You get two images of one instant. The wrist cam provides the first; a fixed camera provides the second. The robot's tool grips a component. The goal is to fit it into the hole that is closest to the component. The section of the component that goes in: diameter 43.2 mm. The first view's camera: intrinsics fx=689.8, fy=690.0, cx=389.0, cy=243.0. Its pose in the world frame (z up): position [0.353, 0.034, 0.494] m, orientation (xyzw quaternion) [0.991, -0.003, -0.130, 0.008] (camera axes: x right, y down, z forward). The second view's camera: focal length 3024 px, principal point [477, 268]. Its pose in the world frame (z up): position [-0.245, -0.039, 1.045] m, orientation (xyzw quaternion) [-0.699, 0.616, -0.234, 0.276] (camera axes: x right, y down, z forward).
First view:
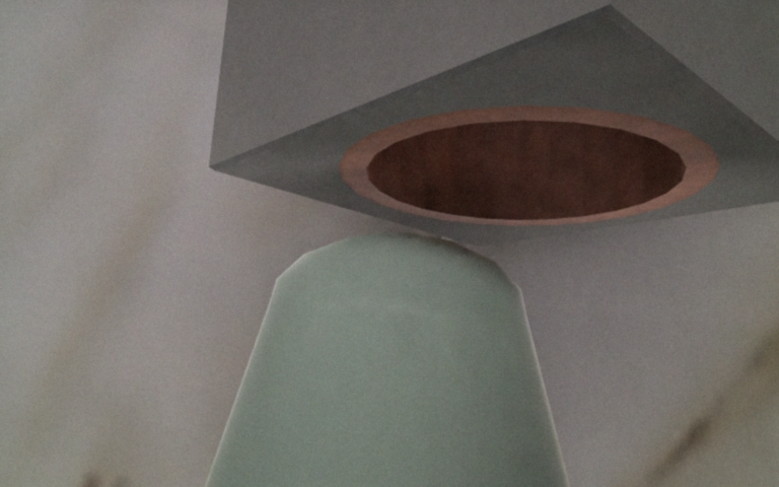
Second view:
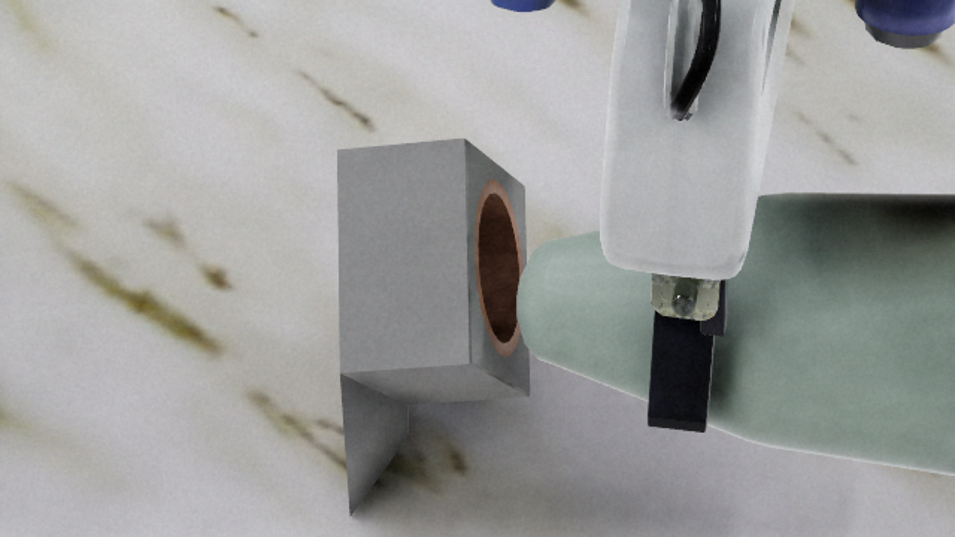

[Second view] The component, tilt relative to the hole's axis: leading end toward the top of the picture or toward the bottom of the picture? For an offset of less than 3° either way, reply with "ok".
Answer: Up
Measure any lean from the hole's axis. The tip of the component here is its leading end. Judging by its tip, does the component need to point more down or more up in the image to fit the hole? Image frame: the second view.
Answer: down
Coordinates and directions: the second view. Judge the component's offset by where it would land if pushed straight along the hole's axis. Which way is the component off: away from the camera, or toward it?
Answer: toward
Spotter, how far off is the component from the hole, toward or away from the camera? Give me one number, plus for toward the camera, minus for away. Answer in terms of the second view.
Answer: +13.8 mm
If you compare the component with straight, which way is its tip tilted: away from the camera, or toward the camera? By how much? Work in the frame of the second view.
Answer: Toward the camera, 5.3 degrees
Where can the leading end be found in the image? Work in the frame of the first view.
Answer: [402, 232]
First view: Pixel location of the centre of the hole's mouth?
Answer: [519, 180]
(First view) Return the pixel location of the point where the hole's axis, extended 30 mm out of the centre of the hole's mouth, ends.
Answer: [516, 393]
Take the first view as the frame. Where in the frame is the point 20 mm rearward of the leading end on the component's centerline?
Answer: [395, 374]
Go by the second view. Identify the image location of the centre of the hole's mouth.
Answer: [499, 268]
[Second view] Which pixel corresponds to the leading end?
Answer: [517, 297]
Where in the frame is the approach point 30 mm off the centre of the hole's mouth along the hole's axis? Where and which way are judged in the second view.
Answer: [599, 260]
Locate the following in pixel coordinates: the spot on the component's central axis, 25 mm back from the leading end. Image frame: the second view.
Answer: [603, 304]
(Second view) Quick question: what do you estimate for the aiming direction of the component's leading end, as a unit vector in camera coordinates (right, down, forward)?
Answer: [-0.98, -0.08, 0.18]
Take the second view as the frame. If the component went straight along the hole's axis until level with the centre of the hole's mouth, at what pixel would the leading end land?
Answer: [489, 299]
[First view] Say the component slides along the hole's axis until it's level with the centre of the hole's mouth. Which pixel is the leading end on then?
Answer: [405, 175]
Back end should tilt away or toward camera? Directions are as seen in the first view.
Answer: toward
